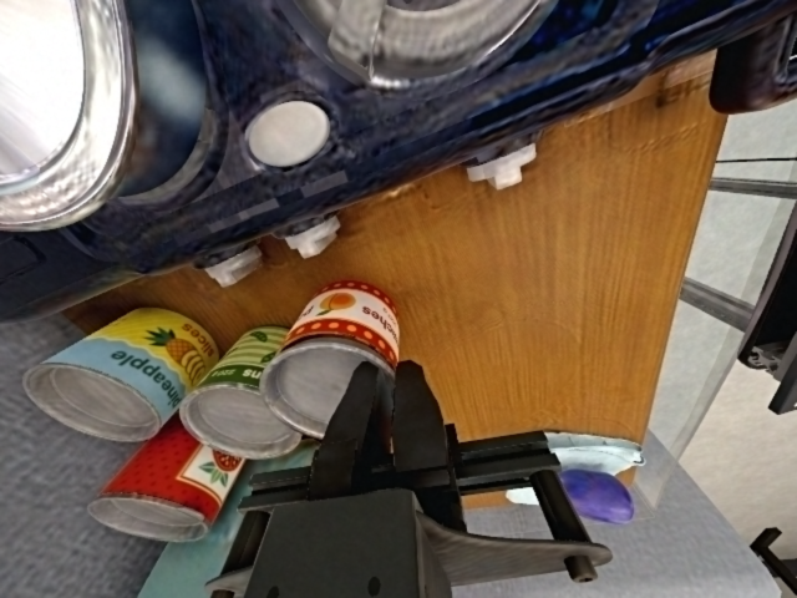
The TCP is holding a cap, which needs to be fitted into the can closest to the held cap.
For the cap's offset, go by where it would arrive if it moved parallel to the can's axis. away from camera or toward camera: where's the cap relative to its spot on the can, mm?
toward camera, 3.7 mm

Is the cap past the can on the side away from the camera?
No

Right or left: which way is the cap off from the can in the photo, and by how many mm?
Right, 1.4 mm

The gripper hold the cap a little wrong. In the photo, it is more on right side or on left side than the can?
Right side

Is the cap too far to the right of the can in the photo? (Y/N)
Y
